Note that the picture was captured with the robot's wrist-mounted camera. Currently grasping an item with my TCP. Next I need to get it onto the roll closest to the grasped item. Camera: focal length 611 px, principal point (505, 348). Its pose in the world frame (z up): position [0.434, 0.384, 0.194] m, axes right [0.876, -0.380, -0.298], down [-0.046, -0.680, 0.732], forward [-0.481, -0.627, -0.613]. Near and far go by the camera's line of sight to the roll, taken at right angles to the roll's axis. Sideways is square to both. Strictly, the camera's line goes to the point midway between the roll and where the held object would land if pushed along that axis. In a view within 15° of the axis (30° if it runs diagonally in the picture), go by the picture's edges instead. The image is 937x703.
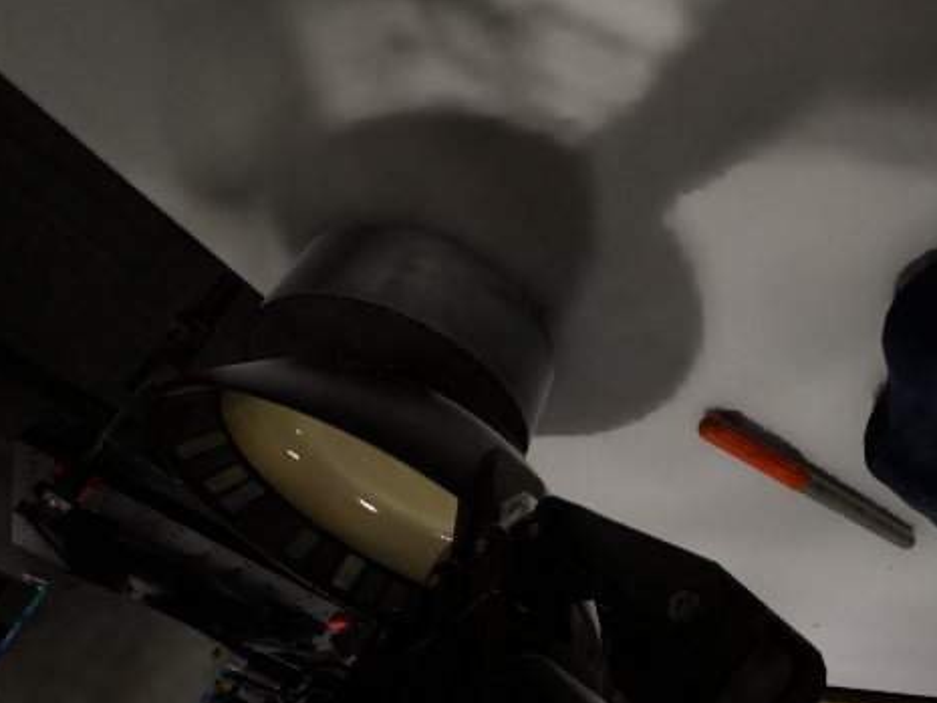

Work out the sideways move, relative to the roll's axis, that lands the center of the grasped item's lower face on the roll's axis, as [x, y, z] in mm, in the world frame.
[-29.4, 10.5, 0.0]
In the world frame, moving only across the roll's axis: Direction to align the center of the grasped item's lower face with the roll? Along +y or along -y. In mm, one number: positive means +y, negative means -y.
+10.5
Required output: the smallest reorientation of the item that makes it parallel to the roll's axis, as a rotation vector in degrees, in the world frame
[4, 5, 0]
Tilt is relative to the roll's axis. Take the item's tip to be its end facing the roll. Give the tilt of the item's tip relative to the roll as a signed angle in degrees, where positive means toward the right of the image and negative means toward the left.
+7°
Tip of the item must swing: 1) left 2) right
1
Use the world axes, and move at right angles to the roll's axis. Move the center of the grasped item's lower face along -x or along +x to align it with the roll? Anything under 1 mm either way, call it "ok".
-x
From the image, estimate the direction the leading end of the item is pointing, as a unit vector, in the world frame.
[0.09, -0.07, -0.99]
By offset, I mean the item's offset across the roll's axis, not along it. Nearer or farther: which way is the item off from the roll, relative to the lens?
Nearer
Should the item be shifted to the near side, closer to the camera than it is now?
No
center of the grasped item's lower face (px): (434, 439)
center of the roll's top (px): (384, 405)
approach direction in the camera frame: [0.30, -0.73, 0.61]
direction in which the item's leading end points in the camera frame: [0.40, -0.68, 0.61]
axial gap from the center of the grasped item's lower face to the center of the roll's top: 11.9 mm
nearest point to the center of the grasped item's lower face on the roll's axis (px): (373, 424)
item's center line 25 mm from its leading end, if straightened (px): (413, 486)
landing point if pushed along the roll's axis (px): (443, 418)
